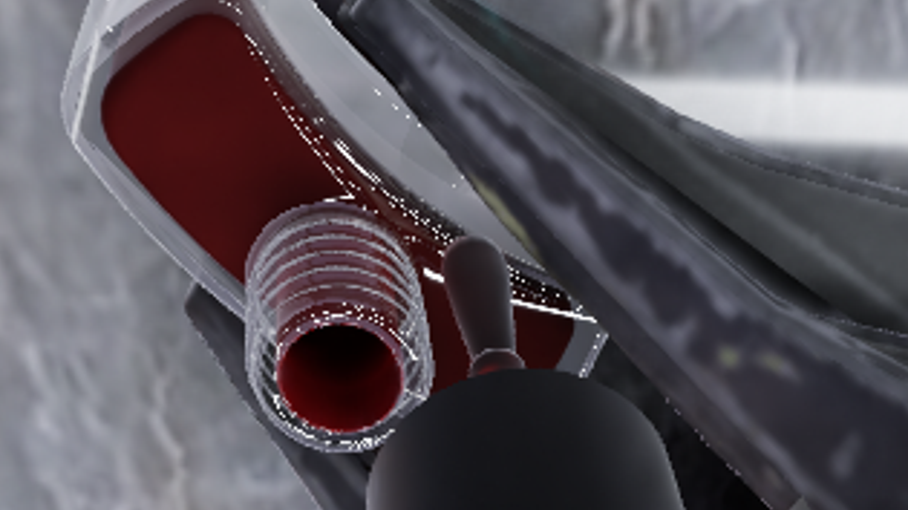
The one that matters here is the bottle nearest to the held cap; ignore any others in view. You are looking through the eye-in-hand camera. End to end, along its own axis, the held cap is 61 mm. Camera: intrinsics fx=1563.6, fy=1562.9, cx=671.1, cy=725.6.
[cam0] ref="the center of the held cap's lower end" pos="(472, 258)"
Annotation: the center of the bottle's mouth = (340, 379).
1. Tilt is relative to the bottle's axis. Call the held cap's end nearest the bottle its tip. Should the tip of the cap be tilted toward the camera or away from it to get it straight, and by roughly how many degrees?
Away from the camera, 3°

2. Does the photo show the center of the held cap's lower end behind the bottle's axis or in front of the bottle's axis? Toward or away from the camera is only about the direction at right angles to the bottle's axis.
In front

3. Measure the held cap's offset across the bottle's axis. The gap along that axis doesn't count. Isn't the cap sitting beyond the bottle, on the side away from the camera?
No

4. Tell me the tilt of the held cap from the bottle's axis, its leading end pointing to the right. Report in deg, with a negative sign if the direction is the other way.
-1

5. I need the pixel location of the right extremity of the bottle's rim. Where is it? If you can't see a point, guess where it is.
(399, 376)

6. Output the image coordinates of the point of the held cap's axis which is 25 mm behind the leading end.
(517, 501)

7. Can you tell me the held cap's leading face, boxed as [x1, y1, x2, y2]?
[440, 229, 504, 287]

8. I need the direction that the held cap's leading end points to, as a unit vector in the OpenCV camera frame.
[-0.18, -0.69, 0.70]

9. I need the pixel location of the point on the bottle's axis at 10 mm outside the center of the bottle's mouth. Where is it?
(341, 463)

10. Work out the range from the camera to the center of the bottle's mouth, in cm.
10.4 cm

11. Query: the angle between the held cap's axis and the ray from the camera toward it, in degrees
28°

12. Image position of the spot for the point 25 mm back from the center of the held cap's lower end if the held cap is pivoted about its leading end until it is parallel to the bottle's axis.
(507, 481)

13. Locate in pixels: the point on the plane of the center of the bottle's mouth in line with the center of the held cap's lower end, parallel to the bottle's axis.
(471, 253)
